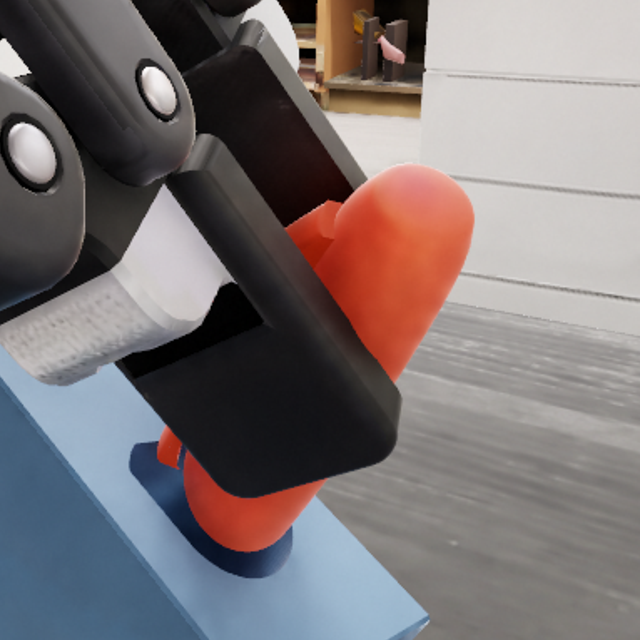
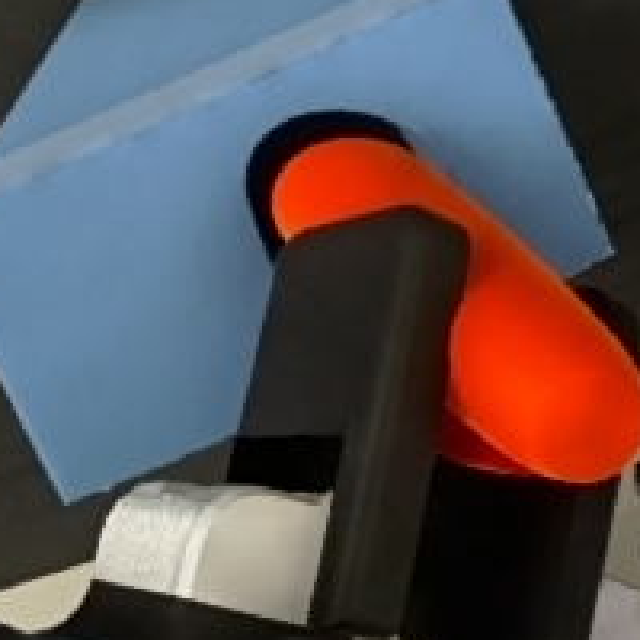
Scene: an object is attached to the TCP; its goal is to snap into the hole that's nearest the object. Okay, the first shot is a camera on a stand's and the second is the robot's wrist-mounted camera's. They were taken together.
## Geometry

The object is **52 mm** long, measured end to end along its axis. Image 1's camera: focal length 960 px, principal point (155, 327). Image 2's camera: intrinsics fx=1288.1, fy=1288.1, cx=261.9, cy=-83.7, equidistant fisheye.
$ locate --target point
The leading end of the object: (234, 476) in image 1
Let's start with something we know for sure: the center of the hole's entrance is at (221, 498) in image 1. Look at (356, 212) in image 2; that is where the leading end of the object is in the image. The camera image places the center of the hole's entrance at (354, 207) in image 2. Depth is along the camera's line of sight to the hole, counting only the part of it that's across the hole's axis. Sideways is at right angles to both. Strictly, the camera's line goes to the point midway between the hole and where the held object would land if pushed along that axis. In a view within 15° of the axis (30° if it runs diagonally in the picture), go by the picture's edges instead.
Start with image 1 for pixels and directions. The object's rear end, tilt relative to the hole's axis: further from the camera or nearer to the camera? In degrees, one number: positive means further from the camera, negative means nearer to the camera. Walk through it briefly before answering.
If it were straight, the object would be seen about 58° from end-on
It's seen about 39° from end-on
Its rear end leans 58 - 39 = 19° nearer to the camera, so its leading end points further from the camera
Answer: -19
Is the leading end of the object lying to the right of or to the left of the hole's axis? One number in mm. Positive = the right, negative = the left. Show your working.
Leading end at (234, 476), hole at (221, 498)
Gap along the axis ≈ 3.9 mm
Pushed straight in, it lands at (221, 496)
Its miss has a component of 1.5 px to the left
Scale that way ≈ 7.41 px/mm
Offset = 1.5 / 7.41 = 0.2 mm
Answer: -0.2
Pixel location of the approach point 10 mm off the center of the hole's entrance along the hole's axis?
(257, 446)
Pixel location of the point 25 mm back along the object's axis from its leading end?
(311, 362)
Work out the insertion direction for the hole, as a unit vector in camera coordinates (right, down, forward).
[-0.45, 0.78, 0.45]
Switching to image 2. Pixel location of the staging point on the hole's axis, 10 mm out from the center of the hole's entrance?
(369, 222)
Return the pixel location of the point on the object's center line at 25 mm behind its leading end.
(454, 305)
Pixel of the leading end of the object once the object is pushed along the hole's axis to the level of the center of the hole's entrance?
(351, 206)
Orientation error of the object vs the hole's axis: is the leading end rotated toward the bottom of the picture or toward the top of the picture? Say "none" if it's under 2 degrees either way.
up
